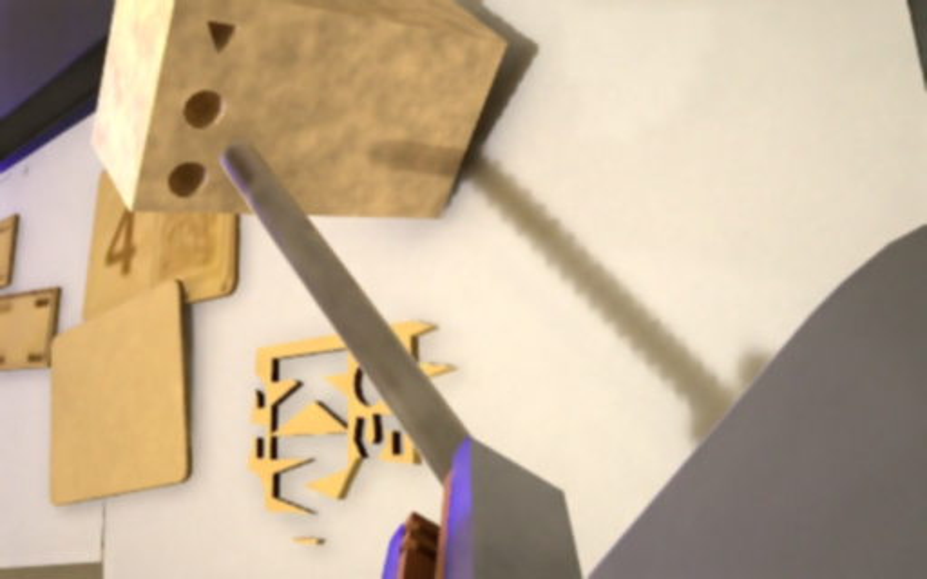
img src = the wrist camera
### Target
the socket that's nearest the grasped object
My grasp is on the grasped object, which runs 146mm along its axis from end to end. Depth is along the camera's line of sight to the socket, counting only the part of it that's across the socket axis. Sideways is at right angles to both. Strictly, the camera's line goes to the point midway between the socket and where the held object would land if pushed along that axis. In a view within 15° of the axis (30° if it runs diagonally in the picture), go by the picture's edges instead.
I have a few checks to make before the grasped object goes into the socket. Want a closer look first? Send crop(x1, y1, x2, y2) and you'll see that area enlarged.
crop(150, 70, 340, 260)
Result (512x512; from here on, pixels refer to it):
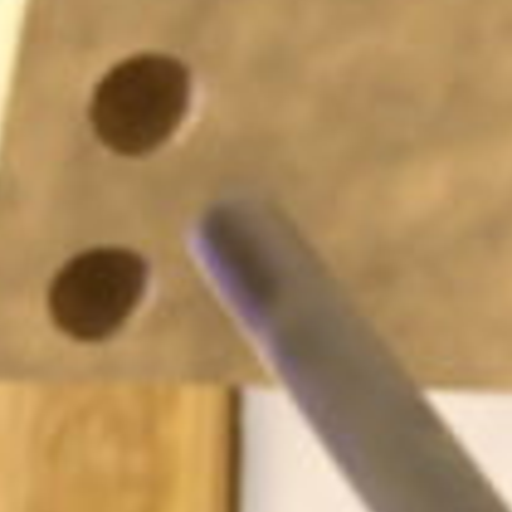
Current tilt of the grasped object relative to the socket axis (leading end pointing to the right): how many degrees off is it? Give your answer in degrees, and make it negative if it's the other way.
1
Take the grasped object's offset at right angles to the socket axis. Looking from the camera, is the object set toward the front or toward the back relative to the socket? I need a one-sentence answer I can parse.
It is set toward the back.
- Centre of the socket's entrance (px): [146, 106]
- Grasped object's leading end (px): [237, 232]
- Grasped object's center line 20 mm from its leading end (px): [338, 372]
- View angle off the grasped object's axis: 37 degrees
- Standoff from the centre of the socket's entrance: 11.9 mm
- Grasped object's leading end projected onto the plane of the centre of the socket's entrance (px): [183, 159]
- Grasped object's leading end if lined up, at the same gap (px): [200, 178]
